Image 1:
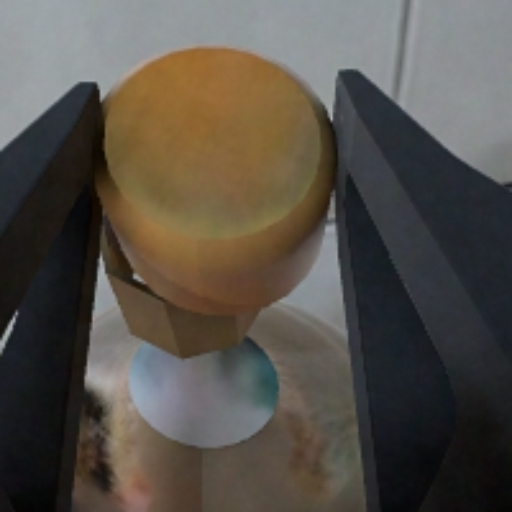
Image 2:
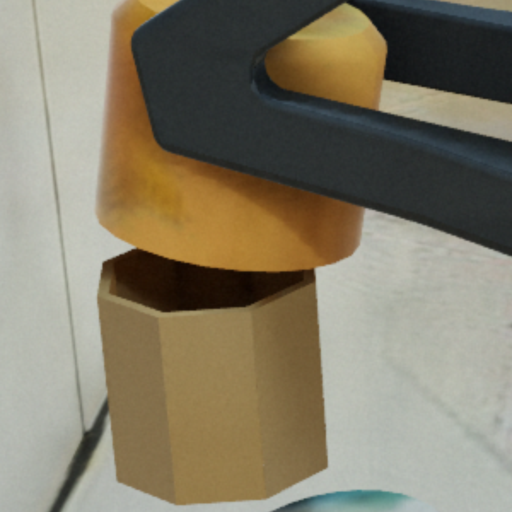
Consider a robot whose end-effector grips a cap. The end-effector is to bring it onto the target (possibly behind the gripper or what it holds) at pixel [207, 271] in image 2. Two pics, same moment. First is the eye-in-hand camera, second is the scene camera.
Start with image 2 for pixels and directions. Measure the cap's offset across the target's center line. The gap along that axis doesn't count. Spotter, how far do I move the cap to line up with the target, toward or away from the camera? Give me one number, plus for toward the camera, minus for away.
+6.9 mm
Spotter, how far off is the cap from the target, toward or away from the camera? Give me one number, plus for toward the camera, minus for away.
-6.9 mm
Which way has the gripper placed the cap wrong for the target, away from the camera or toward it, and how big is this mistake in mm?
Away from the camera, 6.9 mm.
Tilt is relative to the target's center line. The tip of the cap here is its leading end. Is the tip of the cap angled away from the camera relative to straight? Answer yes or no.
no
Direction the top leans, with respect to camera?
Away from the camera.
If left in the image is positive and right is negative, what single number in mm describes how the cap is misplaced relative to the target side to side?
-3.1 mm
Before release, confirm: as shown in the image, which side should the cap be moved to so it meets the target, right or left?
Left
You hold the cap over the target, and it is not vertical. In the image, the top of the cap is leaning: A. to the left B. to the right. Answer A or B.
B
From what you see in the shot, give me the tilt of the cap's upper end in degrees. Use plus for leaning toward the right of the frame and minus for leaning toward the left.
12°
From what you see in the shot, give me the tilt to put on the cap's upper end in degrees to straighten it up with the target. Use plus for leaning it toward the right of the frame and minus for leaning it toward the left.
-12°
